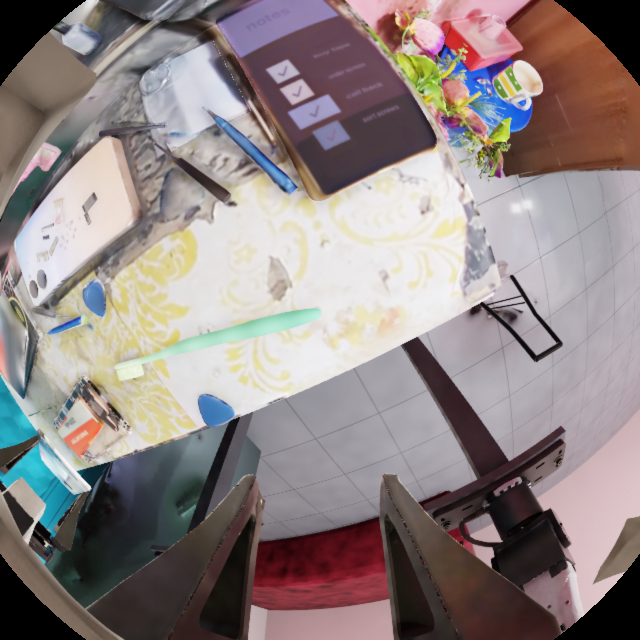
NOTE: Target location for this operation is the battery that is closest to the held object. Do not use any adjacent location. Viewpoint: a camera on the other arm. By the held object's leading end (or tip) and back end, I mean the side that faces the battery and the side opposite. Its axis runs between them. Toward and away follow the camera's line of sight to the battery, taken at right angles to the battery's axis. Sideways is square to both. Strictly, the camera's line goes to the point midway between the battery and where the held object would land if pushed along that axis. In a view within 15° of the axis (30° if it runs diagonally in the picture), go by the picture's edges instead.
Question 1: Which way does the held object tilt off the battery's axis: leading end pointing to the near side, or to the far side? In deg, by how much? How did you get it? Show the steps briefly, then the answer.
If it were straight, the held object would be seen about 74° from end-on
It's seen about 82° from end-on
Its back end leans 82 - 74 = 8° to the far side, so its leading end points to the near side
Answer: 8 degrees to the near side
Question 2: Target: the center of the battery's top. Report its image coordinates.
(78, 432)
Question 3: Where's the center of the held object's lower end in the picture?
(59, 467)
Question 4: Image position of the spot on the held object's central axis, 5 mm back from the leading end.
(57, 469)
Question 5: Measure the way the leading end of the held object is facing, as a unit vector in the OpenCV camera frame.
[0.15, -0.37, 0.91]
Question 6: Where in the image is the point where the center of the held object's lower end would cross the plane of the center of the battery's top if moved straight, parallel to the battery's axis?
(77, 445)
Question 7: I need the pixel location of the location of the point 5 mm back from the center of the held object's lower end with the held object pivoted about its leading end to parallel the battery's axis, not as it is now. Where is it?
(57, 469)
